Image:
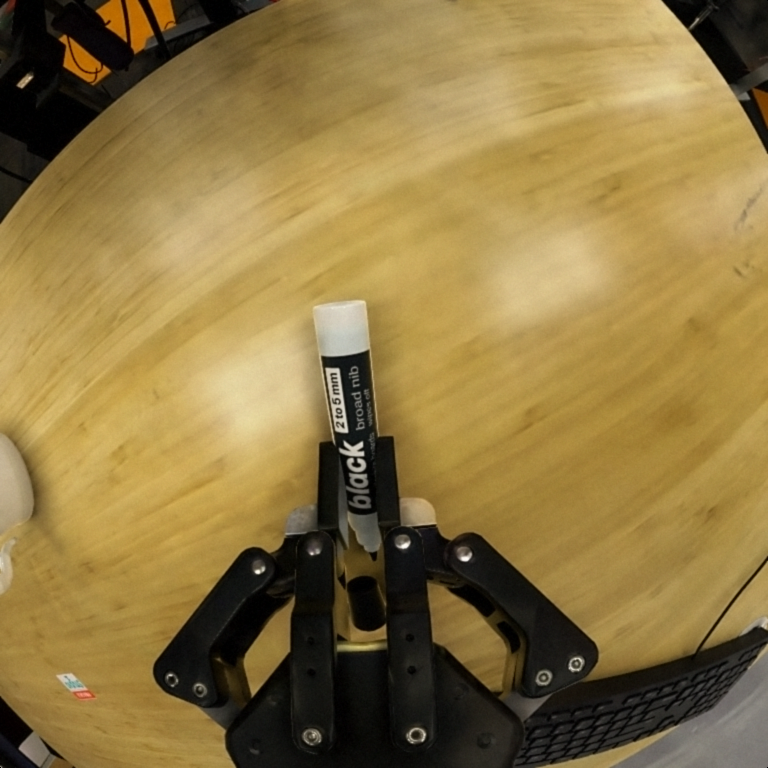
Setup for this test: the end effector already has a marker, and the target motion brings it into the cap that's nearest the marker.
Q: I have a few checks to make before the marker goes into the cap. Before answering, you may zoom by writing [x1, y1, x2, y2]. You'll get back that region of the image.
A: [320, 500, 440, 620]
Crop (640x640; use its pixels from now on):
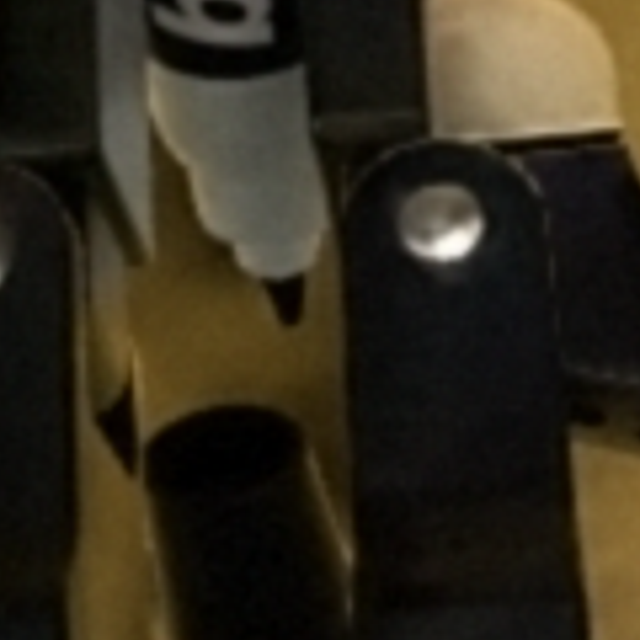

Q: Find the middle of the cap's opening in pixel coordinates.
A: (221, 452)

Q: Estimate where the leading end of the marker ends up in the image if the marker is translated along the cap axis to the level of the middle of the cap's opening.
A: (315, 436)

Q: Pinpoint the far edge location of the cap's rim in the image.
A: (213, 412)

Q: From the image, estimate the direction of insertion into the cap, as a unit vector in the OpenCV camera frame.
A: [0.16, 0.98, 0.12]

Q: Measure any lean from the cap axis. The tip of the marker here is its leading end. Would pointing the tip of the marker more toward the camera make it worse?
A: No

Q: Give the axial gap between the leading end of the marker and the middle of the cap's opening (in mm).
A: 14 mm

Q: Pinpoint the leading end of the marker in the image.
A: (288, 315)

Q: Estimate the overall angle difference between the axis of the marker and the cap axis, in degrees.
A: 11°
